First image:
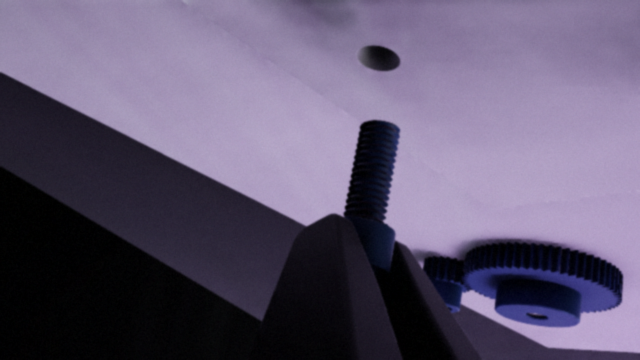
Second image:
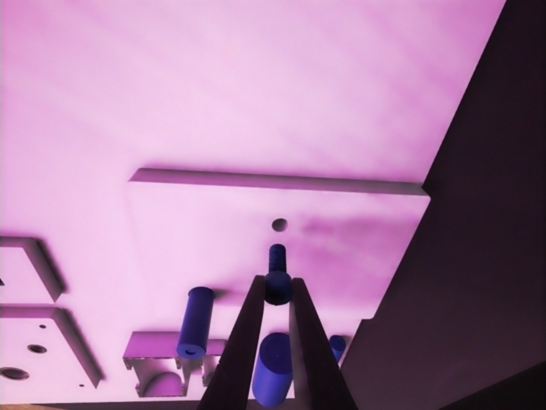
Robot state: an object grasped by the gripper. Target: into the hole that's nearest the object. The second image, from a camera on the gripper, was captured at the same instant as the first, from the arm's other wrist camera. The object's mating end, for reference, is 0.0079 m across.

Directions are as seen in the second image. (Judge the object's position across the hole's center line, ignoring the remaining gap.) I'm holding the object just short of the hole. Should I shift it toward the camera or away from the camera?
I should shift it toward the camera.
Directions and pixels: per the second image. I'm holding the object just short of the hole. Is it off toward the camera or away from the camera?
It's off away from the camera.
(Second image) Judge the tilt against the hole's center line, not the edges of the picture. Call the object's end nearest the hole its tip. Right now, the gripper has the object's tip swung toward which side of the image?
Right
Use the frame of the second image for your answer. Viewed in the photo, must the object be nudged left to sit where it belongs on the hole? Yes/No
No
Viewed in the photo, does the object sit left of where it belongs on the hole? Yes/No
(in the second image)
Yes
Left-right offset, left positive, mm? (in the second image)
2.7 mm
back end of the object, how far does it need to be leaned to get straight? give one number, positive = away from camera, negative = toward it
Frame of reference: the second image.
+2°
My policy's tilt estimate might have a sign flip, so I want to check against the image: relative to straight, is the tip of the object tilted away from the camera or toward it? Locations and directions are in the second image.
The tip is tilted away from the camera.
